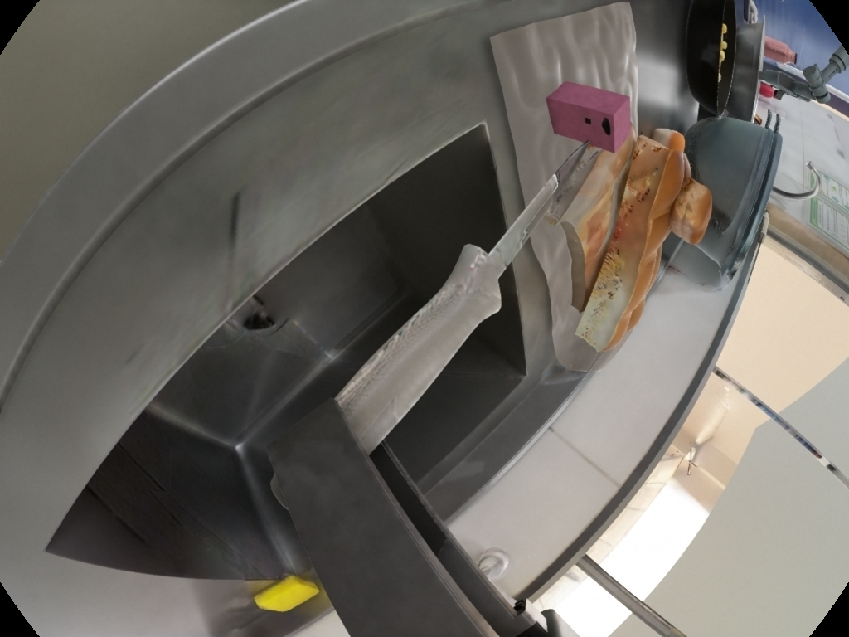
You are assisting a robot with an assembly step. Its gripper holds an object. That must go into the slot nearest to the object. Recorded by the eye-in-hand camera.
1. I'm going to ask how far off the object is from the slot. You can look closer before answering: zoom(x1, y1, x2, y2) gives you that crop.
zoom(520, 80, 620, 180)
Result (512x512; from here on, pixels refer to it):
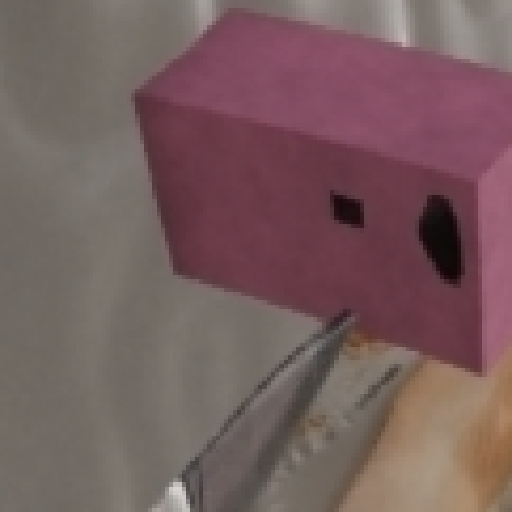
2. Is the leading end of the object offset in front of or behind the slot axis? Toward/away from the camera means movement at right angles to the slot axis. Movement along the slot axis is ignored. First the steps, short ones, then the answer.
Leading end at (351, 317), slot at (439, 238)
Gap along the axis ≈ 30.0 mm
Pushed straight in, it lands at (443, 214)
Its miss has a component of 20.6 px toward the viewer
Scale that way ≈ 4.73 px/mm
Offset = 20.6 / 4.73 = 4.4 mm
Answer: in front
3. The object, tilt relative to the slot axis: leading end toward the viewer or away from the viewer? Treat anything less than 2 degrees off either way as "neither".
away
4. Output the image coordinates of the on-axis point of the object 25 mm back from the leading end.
(288, 393)
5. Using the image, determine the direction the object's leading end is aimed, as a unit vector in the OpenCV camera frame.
[0.62, -0.71, 0.32]
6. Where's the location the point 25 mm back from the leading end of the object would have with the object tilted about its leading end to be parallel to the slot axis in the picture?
(261, 417)
